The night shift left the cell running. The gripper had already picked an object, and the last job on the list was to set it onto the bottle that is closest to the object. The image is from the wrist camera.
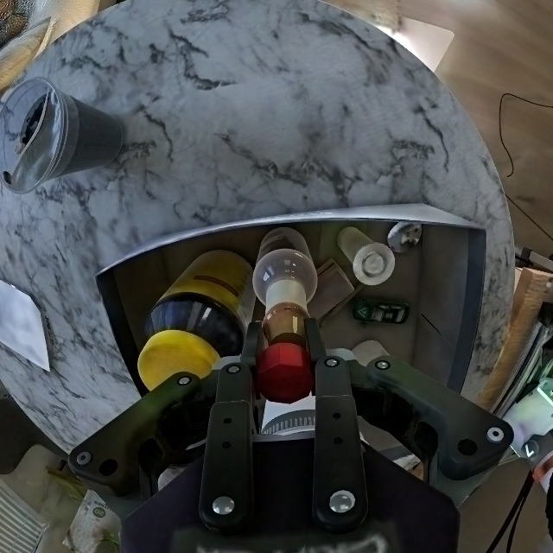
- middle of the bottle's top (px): (288, 348)
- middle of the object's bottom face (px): (284, 363)
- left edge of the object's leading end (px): (258, 364)
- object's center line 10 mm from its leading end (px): (284, 378)
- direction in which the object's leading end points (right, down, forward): [0.01, -0.37, 0.93]
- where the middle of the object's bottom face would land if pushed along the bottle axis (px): (284, 352)
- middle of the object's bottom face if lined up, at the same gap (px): (288, 359)
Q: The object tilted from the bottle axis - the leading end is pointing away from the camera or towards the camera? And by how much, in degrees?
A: towards, 1 degree
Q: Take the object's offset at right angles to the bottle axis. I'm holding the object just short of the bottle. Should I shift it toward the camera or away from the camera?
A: I should shift it toward the camera.
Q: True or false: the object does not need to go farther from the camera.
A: True
